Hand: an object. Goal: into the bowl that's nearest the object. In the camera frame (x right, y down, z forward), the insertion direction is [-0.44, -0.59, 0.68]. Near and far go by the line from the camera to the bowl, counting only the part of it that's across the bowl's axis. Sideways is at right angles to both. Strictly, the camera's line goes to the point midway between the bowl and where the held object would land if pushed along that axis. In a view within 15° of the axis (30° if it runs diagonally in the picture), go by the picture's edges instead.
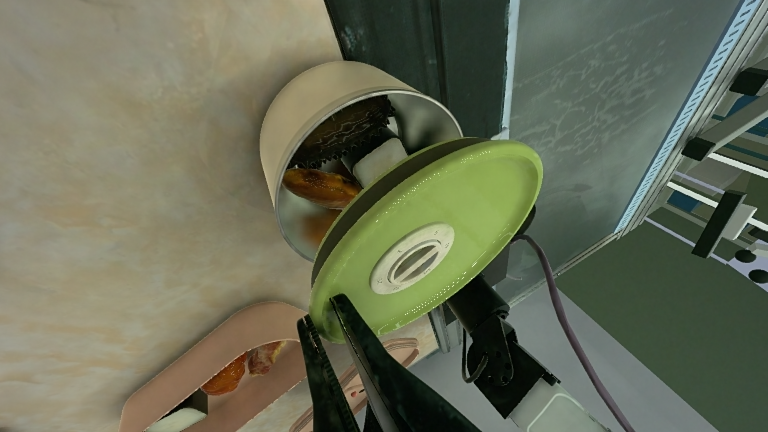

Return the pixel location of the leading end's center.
[418, 238]
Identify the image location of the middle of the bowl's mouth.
[381, 196]
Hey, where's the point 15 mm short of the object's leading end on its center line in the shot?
[438, 261]
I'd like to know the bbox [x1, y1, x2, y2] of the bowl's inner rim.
[278, 94, 461, 267]
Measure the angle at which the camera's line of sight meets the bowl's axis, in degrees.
44°
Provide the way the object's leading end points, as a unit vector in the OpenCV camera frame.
[-0.51, -0.65, 0.56]
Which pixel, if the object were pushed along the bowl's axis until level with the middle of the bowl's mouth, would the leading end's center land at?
[383, 195]
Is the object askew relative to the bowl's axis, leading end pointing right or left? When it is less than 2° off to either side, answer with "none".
none
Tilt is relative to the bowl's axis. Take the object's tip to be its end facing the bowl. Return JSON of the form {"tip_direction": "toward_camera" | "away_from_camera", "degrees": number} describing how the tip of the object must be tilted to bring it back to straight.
{"tip_direction": "away_from_camera", "degrees": 9}
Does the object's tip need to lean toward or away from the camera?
It needs to lean away from the camera.
